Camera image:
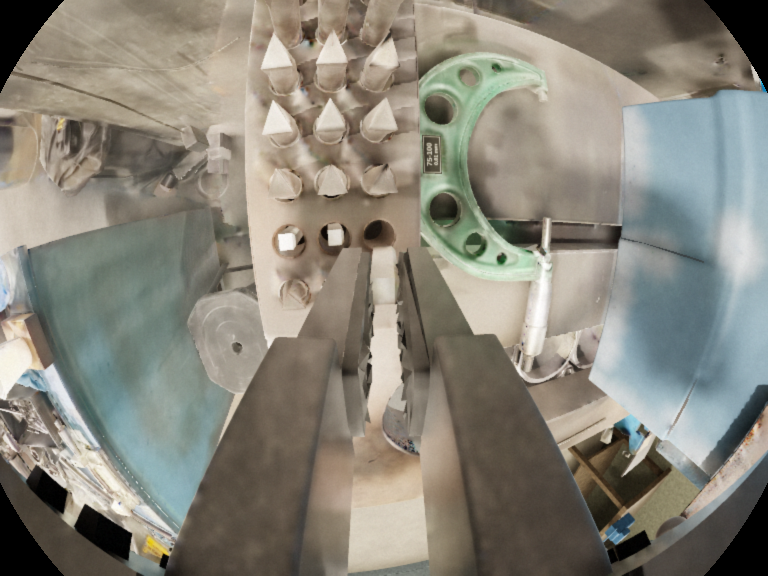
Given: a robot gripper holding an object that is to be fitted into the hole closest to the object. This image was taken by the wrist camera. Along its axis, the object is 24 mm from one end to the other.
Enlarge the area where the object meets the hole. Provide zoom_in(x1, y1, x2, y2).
zoom_in(340, 190, 450, 300)
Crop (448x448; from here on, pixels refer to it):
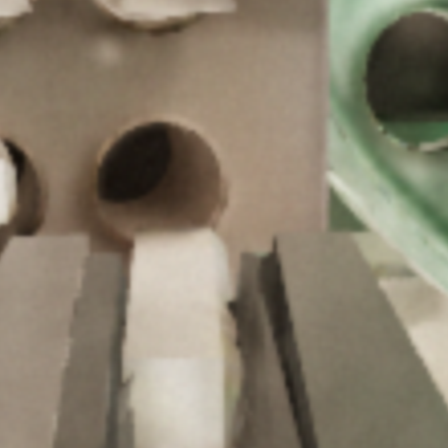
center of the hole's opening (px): (160, 185)
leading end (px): (181, 269)
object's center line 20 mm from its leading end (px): (182, 385)
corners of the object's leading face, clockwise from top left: (136, 227), (224, 226), (224, 309), (138, 310)
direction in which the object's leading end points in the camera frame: [0.00, -0.41, 0.91]
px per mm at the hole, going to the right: 10.7
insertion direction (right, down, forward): [-0.18, -0.30, 0.94]
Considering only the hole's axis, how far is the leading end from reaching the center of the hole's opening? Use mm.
Unclear from nearly end-on: roughly 21 to 33 mm. A side view would help.
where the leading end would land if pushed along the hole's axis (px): (122, 205)
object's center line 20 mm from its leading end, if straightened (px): (250, 344)
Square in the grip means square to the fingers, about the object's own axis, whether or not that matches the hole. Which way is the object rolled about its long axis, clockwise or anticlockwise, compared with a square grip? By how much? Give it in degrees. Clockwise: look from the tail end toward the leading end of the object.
0°
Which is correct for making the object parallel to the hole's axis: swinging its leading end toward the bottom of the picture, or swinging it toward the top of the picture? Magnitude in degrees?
down, 6°
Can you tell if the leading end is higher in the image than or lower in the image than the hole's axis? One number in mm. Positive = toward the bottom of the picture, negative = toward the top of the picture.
+1.8
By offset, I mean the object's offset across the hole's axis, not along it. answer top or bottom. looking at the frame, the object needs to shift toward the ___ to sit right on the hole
top
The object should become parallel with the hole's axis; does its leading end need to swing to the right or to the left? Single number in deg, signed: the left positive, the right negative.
+10
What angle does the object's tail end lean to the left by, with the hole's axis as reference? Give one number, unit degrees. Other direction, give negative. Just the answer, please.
+10
